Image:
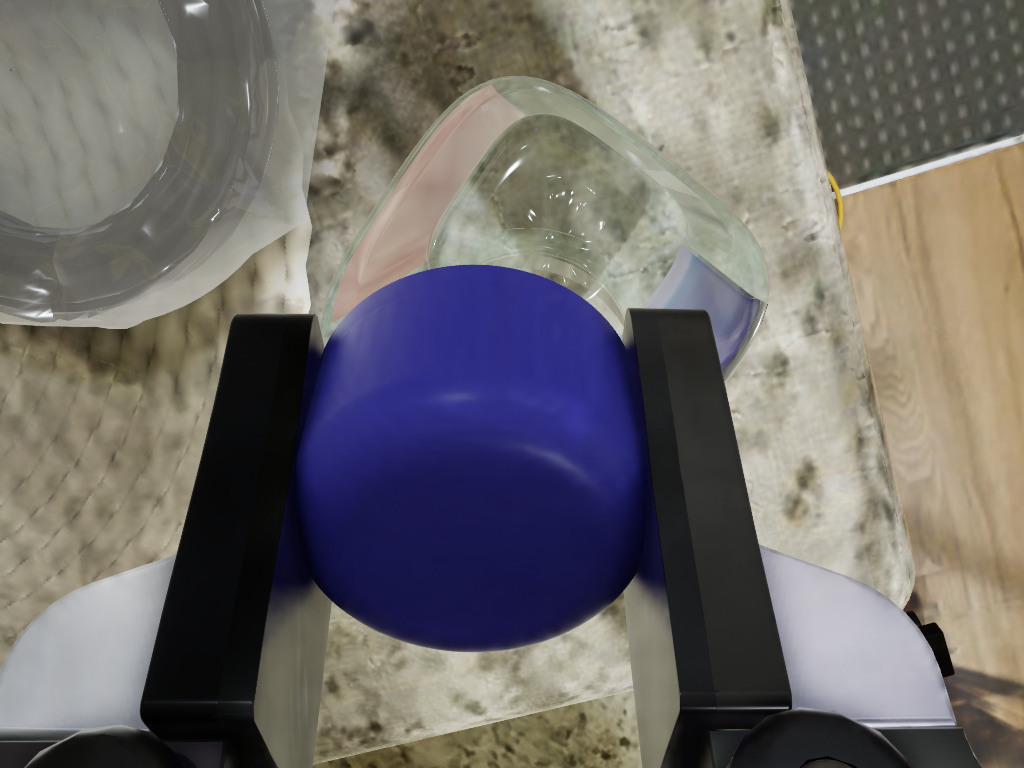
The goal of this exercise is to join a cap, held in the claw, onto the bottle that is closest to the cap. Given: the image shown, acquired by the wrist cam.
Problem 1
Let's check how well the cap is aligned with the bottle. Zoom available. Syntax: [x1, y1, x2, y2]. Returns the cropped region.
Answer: [220, 90, 830, 700]
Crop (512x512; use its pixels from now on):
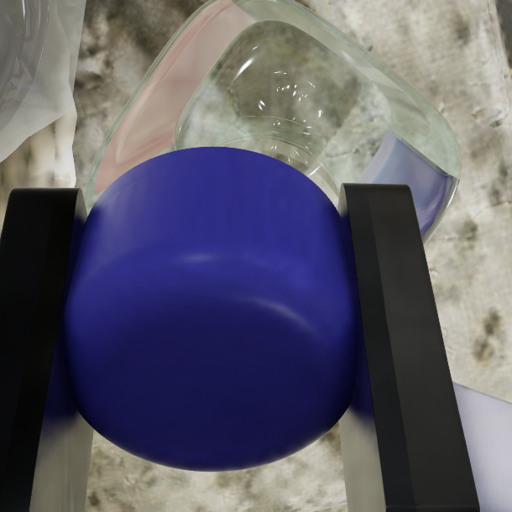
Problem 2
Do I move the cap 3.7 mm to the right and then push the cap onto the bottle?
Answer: Not yet. Tilt the cap's back end 5° to the left and 22° toward the top of the picture, pivoting on its leading end. Then make that move, and push it straight on.
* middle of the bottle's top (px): (252, 248)
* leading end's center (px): (215, 263)
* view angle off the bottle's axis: 15°
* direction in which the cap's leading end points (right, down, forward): [-0.01, -0.59, 0.81]
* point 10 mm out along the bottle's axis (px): (246, 269)
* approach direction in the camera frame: [0.07, -0.24, 0.97]
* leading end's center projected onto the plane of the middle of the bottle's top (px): (223, 243)
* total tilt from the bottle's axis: 23°
